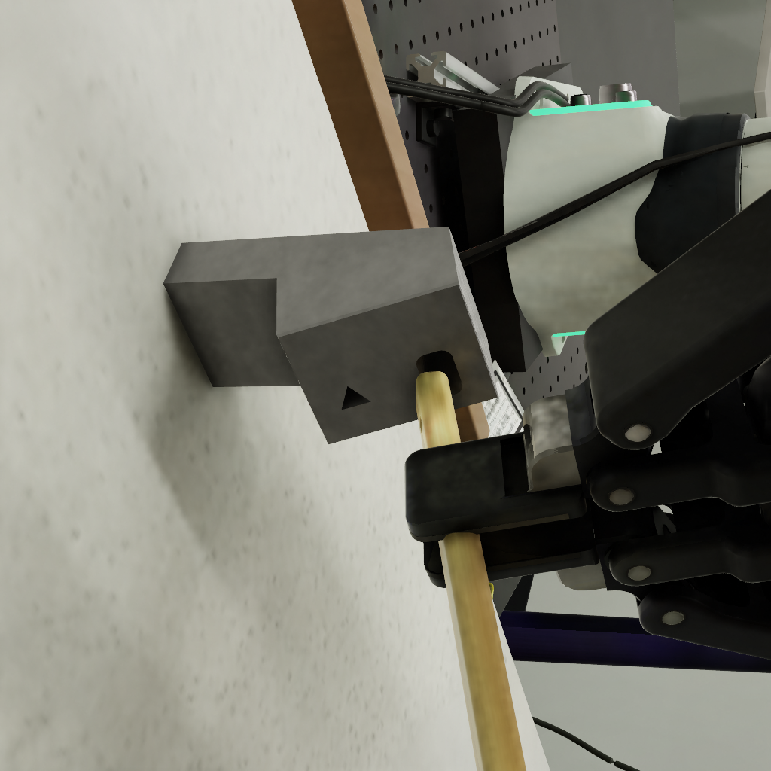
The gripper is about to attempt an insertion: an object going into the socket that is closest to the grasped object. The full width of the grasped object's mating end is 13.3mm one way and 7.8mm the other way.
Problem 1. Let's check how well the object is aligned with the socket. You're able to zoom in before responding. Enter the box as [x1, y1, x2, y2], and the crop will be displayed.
[370, 320, 500, 450]
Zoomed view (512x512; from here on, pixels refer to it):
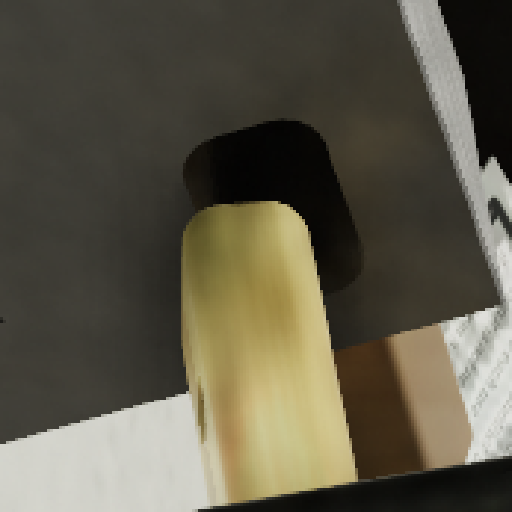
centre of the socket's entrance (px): [274, 216]
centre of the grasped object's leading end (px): [239, 262]
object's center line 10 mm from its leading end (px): [260, 372]
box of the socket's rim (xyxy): [184, 120, 363, 309]
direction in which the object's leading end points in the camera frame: [-0.10, -0.67, 0.74]
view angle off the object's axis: 43 deg
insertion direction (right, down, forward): [-0.06, -0.64, 0.77]
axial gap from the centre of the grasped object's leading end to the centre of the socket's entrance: 2 mm
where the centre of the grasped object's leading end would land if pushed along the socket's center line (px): [237, 242]
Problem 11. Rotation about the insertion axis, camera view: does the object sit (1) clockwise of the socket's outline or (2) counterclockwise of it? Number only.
1
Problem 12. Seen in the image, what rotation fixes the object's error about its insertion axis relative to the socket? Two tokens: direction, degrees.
anticlockwise 17
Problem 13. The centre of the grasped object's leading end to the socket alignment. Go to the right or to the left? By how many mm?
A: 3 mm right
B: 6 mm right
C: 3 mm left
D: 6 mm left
A
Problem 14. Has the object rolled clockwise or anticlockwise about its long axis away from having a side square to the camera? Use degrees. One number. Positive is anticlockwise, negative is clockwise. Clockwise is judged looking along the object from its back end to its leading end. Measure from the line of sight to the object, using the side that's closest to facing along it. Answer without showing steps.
-8
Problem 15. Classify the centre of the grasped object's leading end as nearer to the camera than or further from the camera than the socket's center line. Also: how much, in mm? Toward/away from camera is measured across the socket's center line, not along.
2 mm further
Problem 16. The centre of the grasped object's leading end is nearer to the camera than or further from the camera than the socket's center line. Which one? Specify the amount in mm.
2 mm further
